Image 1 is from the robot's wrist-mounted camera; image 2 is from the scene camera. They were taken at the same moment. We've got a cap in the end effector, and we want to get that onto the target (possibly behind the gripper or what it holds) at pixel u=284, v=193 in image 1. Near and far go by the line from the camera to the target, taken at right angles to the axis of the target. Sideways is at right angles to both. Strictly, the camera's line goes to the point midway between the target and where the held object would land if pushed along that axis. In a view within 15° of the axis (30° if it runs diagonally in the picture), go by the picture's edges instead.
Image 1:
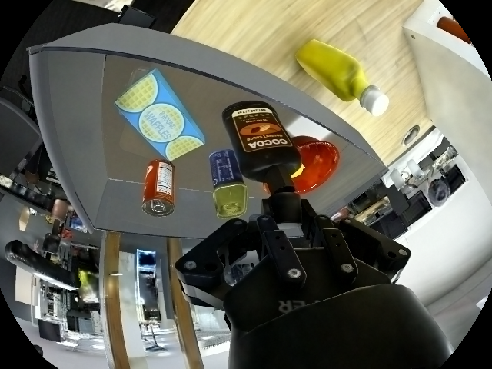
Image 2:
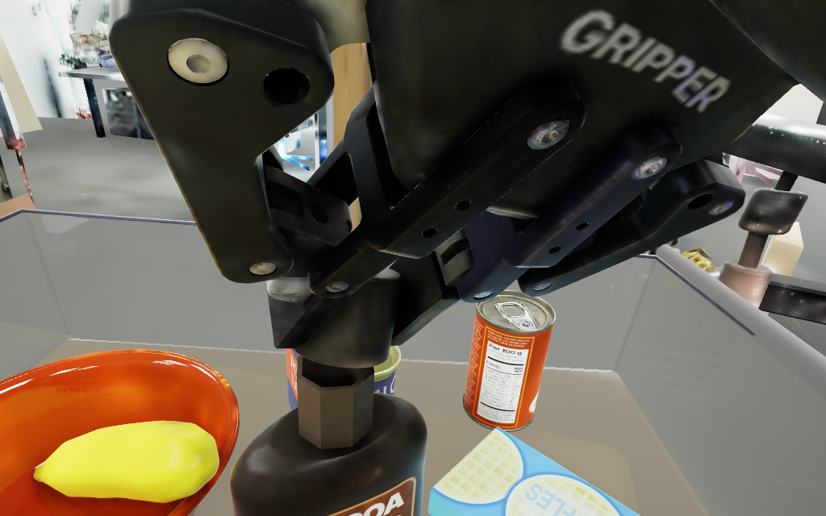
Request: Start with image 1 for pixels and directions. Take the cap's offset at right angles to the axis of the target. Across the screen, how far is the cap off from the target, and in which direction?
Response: 1.7 mm to the left
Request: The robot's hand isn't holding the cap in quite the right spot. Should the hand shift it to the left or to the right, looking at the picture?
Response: It should shift it to the right.
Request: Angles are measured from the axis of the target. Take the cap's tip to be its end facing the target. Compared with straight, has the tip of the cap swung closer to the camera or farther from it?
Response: closer
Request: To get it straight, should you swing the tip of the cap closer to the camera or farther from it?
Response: farther
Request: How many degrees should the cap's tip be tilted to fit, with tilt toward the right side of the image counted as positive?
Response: -18°
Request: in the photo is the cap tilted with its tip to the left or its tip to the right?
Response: right
